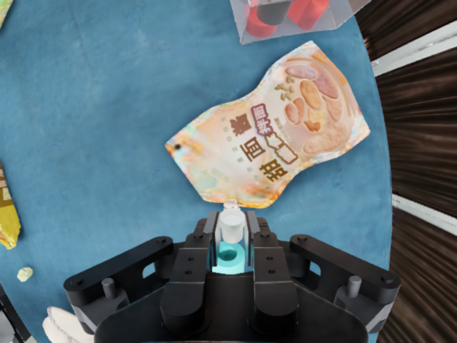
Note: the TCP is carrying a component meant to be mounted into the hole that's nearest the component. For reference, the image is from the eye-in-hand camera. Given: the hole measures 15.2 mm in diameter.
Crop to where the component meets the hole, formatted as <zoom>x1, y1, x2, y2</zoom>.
<zoom>180, 200, 280, 300</zoom>
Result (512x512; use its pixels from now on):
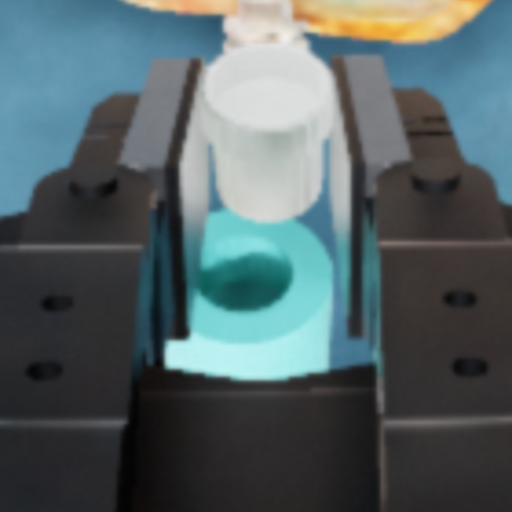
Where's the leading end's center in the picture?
(269, 184)
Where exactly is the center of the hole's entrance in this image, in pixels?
(243, 273)
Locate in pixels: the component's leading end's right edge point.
(322, 183)
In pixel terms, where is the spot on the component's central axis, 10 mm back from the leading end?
(267, 134)
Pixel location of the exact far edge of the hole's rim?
(242, 235)
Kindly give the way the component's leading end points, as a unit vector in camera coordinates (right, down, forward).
[0.03, 0.86, 0.52]
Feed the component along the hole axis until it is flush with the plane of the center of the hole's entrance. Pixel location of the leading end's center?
(269, 286)
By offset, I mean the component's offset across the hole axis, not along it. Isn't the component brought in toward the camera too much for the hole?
Yes
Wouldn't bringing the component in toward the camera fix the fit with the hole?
No
